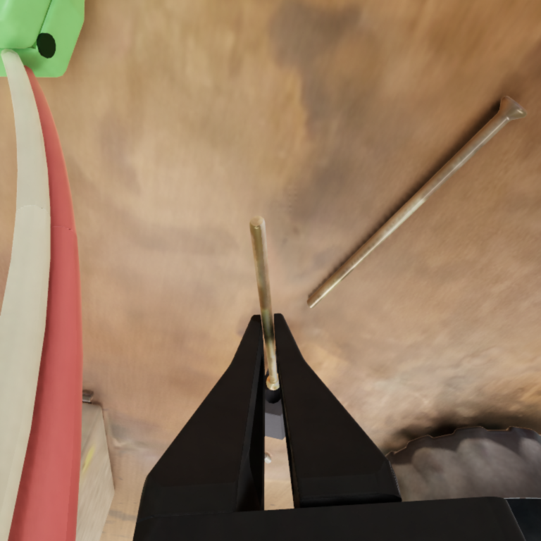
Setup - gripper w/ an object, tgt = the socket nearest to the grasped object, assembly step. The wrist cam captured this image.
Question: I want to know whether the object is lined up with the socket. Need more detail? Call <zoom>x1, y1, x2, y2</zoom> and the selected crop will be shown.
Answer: <zoom>240, 320, 340, 420</zoom>
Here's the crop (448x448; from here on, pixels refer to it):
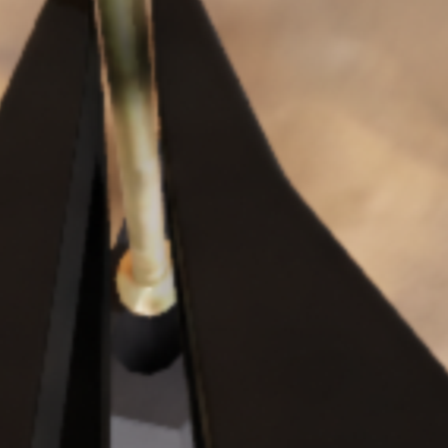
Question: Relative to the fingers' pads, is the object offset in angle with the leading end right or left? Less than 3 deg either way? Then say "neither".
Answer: neither
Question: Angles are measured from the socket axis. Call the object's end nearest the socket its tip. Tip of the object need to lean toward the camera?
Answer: Yes
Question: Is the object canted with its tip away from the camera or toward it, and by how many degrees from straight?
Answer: Tip away from the camera, 13°
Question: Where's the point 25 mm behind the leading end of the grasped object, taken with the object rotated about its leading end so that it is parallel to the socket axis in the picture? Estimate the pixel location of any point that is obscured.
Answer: (139, 155)
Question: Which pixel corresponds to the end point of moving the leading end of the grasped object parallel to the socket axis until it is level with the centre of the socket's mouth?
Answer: (154, 308)
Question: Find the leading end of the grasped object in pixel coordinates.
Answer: (151, 279)
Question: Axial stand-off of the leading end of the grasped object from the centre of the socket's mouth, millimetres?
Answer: 6 mm
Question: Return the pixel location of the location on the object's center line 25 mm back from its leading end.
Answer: (143, 203)
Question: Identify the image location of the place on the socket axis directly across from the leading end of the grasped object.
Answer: (146, 307)
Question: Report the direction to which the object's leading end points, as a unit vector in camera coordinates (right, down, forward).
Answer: [0.04, 0.58, 0.81]
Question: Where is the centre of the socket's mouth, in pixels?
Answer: (149, 335)
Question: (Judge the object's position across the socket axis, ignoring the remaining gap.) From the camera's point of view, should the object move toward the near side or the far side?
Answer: Toward the near side.
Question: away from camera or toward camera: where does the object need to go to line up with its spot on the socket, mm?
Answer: toward camera, 4 mm
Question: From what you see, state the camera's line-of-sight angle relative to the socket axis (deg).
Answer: 29 deg
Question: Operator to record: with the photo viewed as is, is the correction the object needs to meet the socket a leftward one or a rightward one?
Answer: Leftward
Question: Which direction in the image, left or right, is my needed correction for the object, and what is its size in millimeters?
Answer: Left, 1 mm
